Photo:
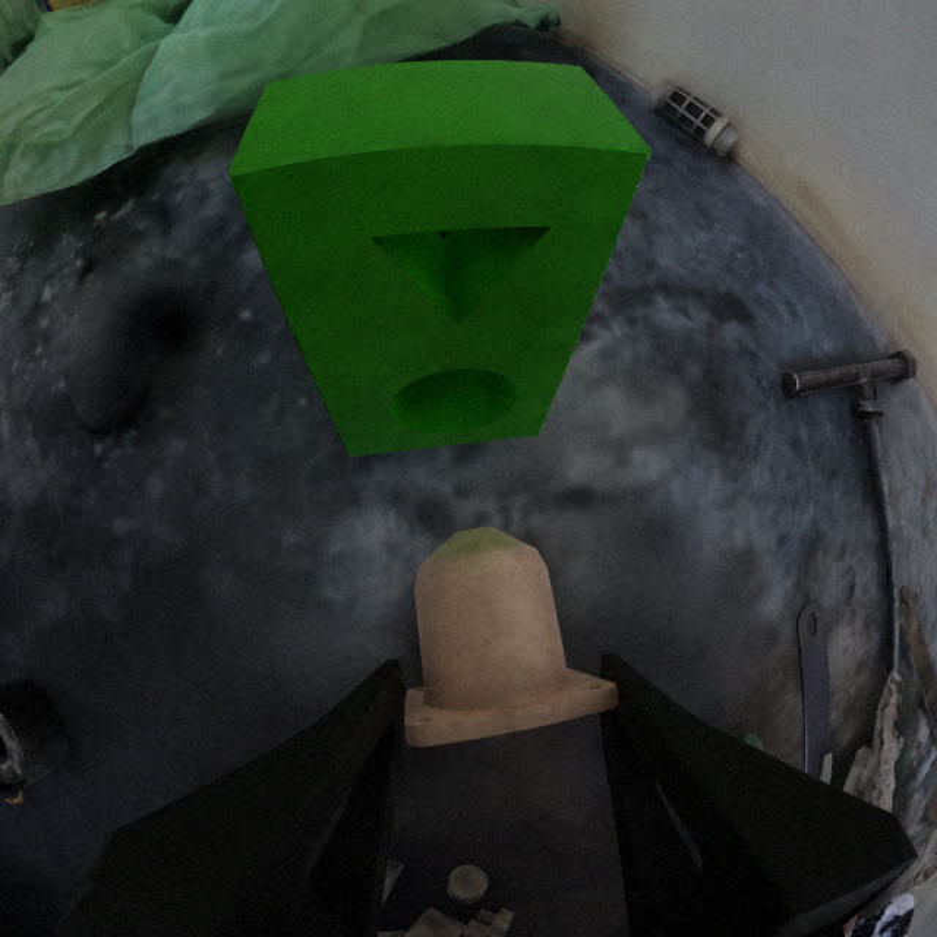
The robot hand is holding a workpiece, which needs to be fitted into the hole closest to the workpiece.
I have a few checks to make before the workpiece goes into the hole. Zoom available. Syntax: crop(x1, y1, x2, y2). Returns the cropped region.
crop(180, 370, 650, 840)
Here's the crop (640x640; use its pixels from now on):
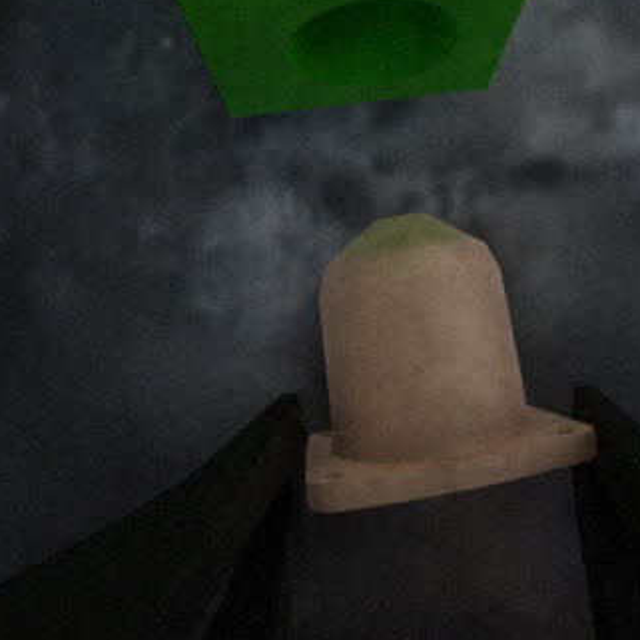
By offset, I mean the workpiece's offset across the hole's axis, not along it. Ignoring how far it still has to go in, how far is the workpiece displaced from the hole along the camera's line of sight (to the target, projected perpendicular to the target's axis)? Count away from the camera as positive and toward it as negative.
+2.8 mm
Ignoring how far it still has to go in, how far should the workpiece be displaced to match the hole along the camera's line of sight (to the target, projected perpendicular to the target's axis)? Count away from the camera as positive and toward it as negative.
-2.8 mm
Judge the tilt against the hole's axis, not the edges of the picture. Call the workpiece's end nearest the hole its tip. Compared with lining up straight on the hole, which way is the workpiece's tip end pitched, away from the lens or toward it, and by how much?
Toward the lens, 5°
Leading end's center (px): [400, 219]
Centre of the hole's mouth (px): [373, 47]
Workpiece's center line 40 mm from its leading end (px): [434, 450]
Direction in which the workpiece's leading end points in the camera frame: [-0.14, -0.95, 0.27]
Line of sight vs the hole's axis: 61°
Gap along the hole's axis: 32.0 mm
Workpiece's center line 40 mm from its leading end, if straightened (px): [435, 453]
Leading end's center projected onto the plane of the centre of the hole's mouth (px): [375, 53]
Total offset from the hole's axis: 2.8 mm
